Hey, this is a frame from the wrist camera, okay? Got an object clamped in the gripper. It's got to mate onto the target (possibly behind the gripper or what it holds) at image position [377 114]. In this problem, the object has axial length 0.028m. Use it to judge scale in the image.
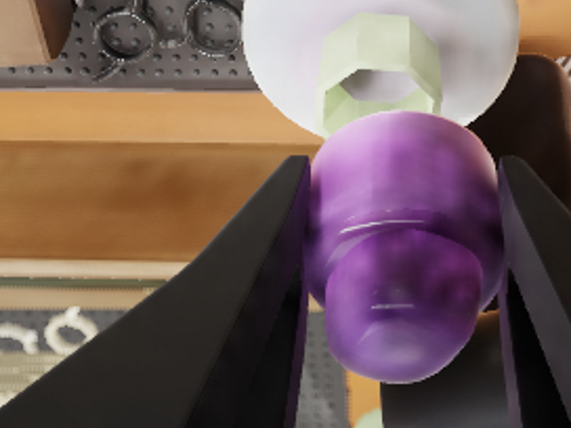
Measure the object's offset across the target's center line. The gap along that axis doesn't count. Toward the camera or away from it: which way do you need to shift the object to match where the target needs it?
Away

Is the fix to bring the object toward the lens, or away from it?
Away from the lens, 1.9 mm.

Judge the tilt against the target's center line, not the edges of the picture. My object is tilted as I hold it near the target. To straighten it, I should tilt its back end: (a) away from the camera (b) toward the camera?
b

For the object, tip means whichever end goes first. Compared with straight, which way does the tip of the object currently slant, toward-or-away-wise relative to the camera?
Toward the camera

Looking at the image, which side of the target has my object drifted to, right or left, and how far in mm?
Right, 4.3 mm

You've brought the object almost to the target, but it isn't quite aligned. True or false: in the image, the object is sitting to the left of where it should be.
False
